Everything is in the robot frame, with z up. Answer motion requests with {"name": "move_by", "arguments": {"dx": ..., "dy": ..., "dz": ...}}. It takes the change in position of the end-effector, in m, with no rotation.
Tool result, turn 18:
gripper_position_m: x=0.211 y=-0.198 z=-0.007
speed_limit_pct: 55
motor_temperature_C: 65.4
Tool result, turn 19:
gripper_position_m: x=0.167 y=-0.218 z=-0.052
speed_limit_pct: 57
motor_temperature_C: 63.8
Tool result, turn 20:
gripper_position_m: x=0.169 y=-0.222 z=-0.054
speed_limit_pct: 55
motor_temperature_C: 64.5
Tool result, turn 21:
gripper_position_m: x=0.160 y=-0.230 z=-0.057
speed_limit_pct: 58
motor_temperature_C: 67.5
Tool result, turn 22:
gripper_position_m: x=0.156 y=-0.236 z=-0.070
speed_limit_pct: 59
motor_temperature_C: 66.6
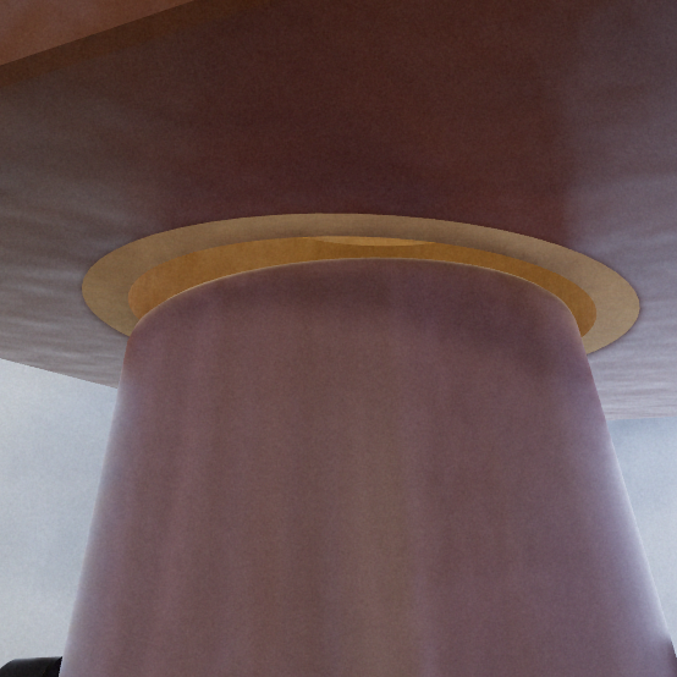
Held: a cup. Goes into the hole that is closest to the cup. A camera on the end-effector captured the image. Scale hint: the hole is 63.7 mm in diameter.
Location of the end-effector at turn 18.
x=0.211 y=-0.198 z=-0.007
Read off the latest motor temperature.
66.6 C
